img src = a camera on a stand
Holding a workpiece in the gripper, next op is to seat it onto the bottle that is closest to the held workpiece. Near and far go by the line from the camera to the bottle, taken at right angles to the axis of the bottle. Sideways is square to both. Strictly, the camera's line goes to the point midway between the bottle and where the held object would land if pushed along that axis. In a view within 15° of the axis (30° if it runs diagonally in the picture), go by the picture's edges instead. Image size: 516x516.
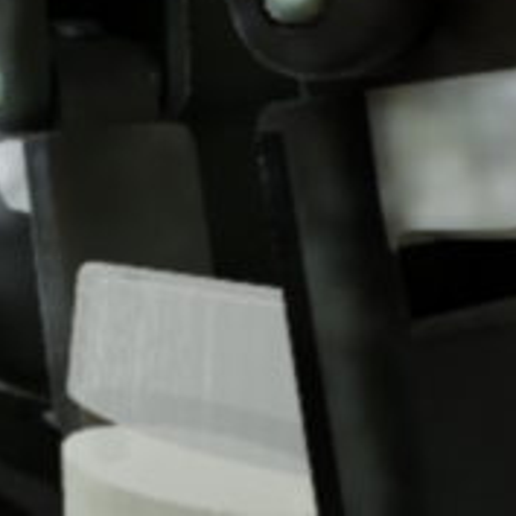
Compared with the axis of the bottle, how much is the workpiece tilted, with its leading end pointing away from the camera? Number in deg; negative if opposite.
-3
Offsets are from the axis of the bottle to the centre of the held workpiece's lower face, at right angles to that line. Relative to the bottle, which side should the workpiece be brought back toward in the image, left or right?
Left
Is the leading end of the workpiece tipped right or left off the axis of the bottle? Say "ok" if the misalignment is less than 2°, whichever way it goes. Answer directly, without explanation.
Left
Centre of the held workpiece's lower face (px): [225, 425]
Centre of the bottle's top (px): [189, 461]
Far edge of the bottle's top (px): [189, 428]
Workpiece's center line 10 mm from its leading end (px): [228, 318]
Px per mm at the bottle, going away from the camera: 3.2
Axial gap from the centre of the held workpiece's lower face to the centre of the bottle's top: 0.0039 m
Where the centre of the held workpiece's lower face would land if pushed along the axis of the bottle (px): [228, 468]
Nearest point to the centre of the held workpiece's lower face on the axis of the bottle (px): [186, 419]
